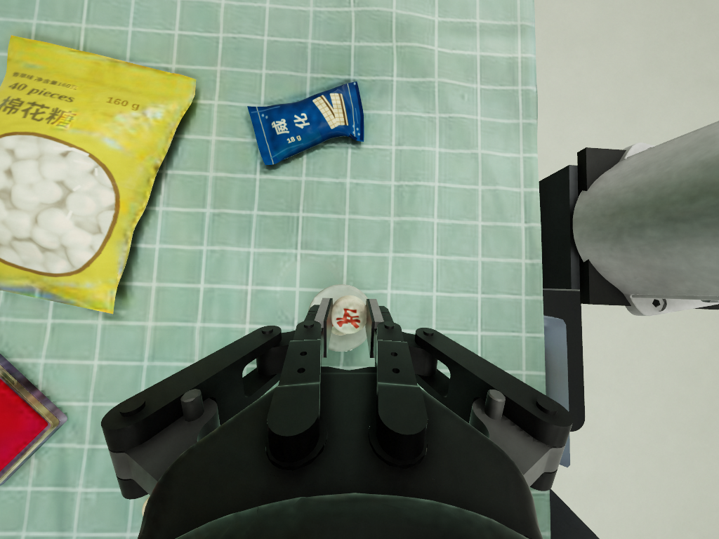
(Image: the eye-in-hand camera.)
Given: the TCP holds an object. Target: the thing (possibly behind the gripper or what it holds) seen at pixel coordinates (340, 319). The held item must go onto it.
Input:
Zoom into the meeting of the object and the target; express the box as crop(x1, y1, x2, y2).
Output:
crop(280, 250, 390, 360)
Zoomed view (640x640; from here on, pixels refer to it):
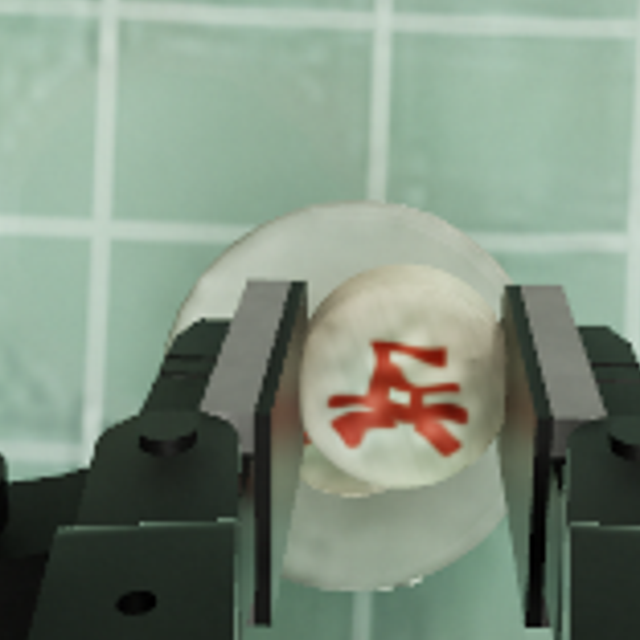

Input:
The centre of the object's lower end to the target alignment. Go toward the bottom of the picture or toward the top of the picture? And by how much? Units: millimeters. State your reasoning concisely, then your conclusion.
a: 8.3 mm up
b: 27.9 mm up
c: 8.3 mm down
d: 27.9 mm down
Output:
Leading end at (403, 358), target at (354, 404)
Gap along the axis ≈ 17.7 mm
Pushed straight on, it lands at (404, 342)
Its miss has a component of 62.3 px toward the top of the picture
Scale that way ≈ 7.48 px/mm
Offset = 62.3 / 7.48 = 8.3 mm
Answer: c

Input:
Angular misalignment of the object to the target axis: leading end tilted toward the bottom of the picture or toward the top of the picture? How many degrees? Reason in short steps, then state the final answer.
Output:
Leading end at (403, 358)
10 mm back along its center line: (403, 392)
If it were straight, that would be at (402, 368)
The difference has a component of 23.6 px toward the bottom of the picture
At about 8.85 px/mm, that's 23.6 / 8.85 = 2.7 mm
Its tail end leans asin(2.7 / 10) = 16° that way, so its leading end points toward the top of the picture
Answer: 16 deg up

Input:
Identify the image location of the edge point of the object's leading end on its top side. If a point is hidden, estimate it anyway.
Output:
(403, 260)

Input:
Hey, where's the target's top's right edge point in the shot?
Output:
(447, 404)

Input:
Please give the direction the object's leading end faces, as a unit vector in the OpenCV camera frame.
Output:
[-0.04, -0.20, 0.98]

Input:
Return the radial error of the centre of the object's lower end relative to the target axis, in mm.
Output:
10.7
